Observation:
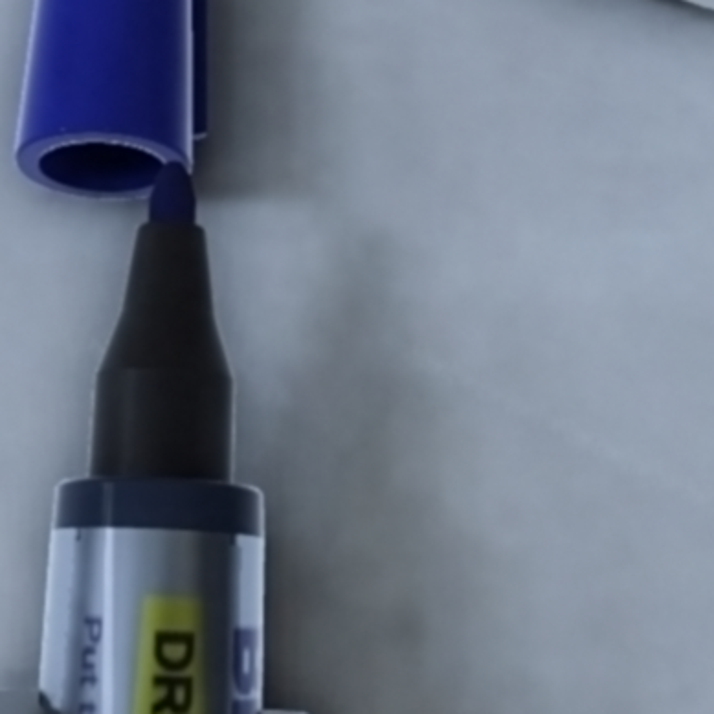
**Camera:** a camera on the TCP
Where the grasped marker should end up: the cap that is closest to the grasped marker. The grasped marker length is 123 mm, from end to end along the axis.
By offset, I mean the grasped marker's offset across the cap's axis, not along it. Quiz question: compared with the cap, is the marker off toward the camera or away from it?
Toward it

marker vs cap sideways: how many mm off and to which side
7.2 mm, right

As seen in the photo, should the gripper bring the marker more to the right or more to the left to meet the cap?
It should bring it more to the left.

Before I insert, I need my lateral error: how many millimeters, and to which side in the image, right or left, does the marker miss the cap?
7.2 mm, right

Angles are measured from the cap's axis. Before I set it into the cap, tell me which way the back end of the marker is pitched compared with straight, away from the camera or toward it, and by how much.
Away from the camera by 5°

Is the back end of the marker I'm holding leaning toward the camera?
No.

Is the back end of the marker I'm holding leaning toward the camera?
No.
